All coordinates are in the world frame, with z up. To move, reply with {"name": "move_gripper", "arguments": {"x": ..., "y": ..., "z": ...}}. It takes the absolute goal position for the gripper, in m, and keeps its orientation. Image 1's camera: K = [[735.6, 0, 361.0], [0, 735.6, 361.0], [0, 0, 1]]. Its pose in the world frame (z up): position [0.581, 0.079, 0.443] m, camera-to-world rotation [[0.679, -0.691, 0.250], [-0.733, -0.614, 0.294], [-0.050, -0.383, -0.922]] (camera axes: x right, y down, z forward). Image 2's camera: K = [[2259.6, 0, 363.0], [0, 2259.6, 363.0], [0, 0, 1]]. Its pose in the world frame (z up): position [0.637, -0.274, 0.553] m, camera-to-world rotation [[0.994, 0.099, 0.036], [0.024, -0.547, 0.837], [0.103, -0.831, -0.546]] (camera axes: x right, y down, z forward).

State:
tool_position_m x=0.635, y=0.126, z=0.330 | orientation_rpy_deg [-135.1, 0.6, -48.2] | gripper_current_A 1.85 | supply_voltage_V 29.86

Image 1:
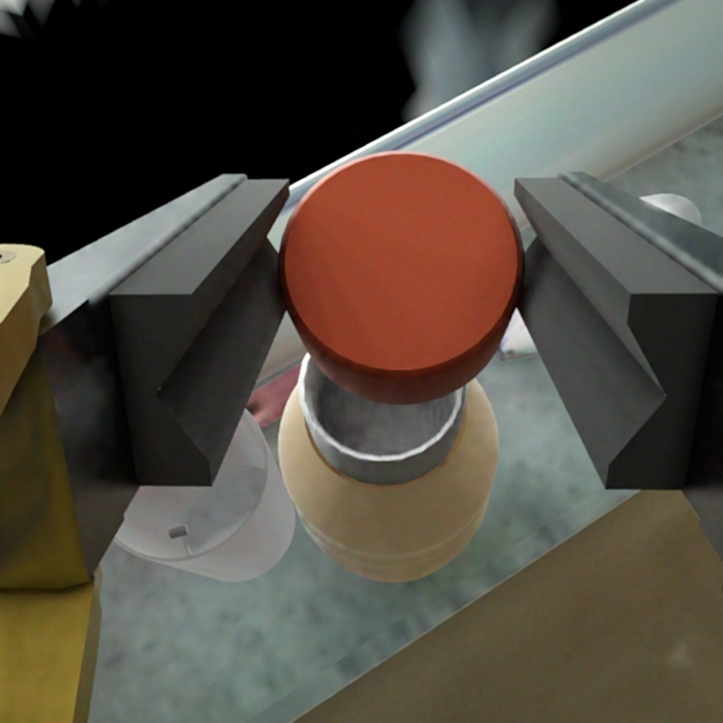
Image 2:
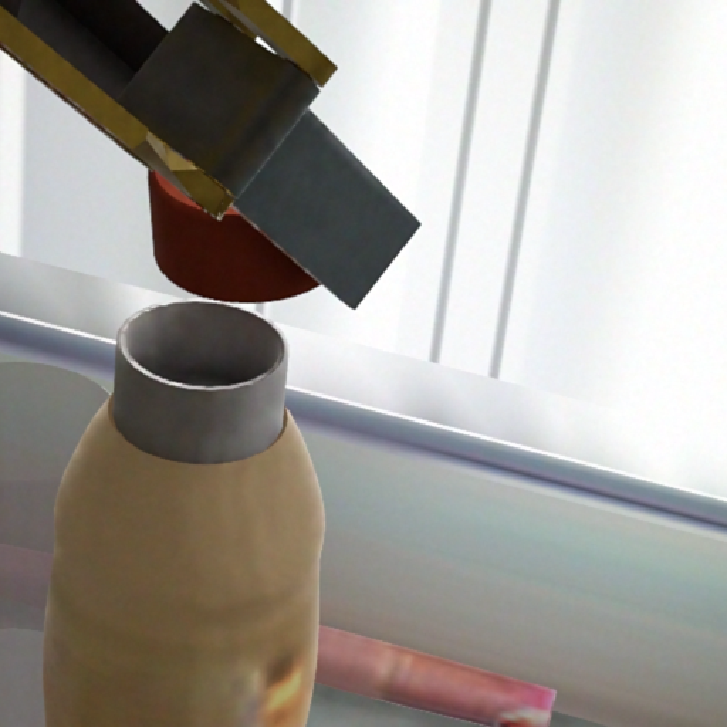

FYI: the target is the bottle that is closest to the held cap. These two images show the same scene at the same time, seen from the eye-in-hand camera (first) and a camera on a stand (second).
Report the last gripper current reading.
1.85 A
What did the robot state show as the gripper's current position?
x=0.635, y=0.126, z=0.330
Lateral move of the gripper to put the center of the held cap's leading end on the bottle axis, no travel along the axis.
{"name": "move_gripper", "arguments": {"x": 0.627, "y": 0.124, "z": 0.330}}
